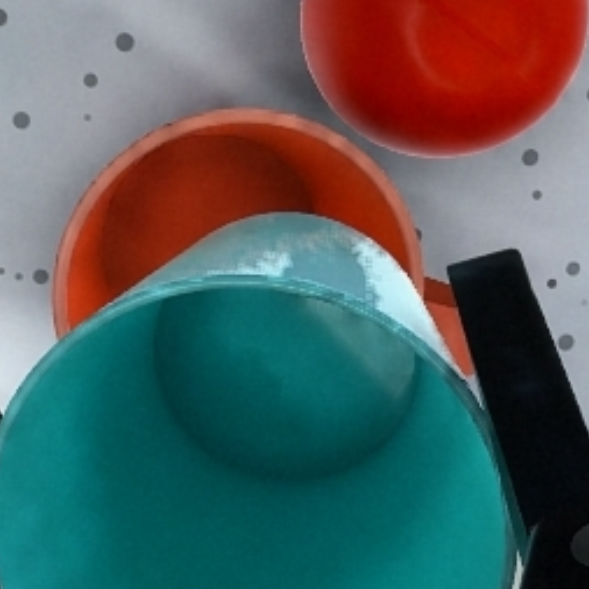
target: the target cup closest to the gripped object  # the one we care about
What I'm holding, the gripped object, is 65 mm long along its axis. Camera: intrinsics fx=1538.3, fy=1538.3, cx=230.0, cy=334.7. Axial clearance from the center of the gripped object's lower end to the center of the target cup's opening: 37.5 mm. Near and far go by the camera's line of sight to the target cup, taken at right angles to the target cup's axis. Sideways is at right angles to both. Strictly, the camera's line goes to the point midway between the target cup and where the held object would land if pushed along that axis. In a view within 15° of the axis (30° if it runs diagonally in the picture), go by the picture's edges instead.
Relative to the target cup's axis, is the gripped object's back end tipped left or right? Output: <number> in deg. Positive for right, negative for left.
-11
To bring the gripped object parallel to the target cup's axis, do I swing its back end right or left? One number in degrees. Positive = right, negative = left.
+11
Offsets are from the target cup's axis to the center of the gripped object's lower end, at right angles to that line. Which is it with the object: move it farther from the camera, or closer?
Move it farther from the camera, 2.0 mm.
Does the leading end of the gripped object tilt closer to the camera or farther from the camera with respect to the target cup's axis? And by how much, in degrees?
farther, 8°
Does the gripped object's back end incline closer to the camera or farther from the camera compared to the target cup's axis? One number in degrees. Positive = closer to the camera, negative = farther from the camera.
+8
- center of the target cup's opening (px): (241, 297)
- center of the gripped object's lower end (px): (287, 349)
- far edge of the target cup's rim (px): (323, 437)
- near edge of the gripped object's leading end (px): (219, 226)
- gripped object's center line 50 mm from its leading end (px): (259, 479)
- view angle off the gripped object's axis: 15°
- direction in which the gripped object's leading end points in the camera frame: [0.09, -0.25, 0.96]
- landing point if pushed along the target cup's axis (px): (246, 280)
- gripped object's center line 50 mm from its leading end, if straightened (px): (373, 491)
